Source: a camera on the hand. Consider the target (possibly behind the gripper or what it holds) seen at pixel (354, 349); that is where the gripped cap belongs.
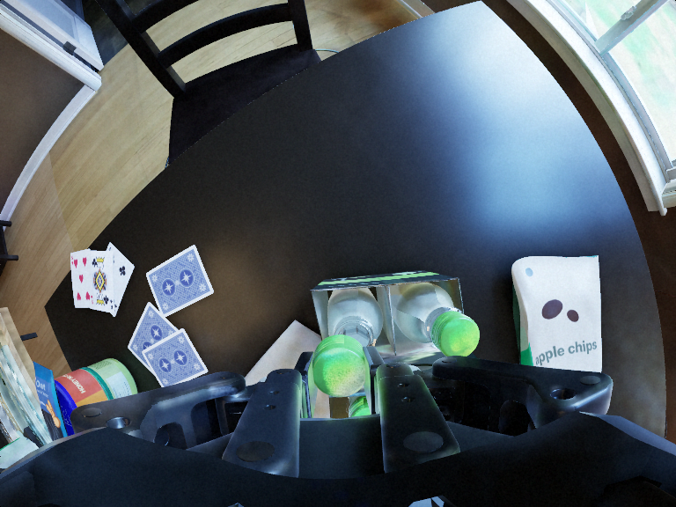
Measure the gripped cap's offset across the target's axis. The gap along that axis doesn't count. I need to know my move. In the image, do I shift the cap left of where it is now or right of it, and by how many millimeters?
Right of it, 7 mm

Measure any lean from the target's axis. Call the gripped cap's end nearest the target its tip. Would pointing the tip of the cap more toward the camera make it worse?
Yes

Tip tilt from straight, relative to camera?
3° toward the camera.
